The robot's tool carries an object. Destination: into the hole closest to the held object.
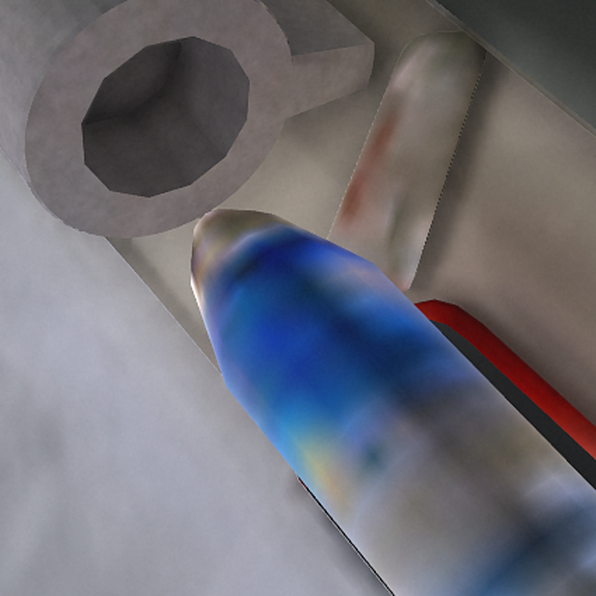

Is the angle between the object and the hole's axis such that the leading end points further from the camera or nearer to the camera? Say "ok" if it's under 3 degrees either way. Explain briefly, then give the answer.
Leading end at [213, 227]
50 mm back along its center line: [448, 491]
If it were straight, that would be at [445, 494]
The difference has a component of 0.6 px further from the camera
At about 2.93 px/mm, that's 0.6 / 2.93 = 0.2 mm
Its back end leans asin(0.2 / 50) = 0° that way
=> ok
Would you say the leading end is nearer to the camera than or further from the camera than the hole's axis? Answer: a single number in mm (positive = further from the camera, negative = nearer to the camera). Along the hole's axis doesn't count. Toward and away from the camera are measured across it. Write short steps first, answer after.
Leading end at [213, 227], hole at [169, 121]
Gap along the axis ≈ 15.3 mm
Pushed straight in, it lands at [155, 161]
Its miss has a component of 21.8 px further from the camera
Scale that way ≈ 5.33 px/mm
Offset = 21.8 / 5.33 = 4.1 mm
=> 4.1
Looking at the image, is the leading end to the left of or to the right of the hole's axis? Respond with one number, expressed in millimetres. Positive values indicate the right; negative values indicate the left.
-5.1
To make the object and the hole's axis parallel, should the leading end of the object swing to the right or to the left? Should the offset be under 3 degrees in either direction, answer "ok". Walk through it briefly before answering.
Leading end at [213, 227]
50 mm back along its center line: [448, 491]
If it were straight, that would be at [445, 494]
The difference has a component of 4.5 px to the right
At about 8.88 px/mm, that's 4.5 / 8.88 = 0.5 mm
Its back end leans asin(0.5 / 50) = 1° that way, so its leading end points to the left
=> ok
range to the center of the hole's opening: 14.6 cm
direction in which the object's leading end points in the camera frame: [-0.64, -0.65, 0.41]
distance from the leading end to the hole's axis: 6.6 mm
